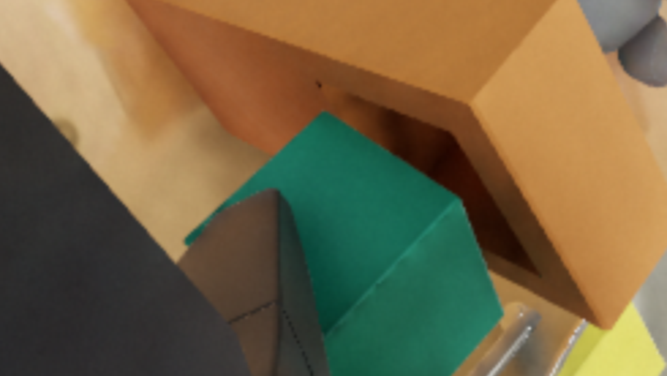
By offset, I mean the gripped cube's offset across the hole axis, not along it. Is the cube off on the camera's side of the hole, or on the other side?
the other side
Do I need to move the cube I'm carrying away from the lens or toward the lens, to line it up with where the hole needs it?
I need to move it toward the lens.
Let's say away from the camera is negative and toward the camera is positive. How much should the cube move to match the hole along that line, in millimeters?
+6.7 mm
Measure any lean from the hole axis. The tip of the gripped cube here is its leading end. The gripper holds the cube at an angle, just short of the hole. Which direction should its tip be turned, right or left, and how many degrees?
Left, 4 degrees
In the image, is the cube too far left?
No
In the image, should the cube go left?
Yes
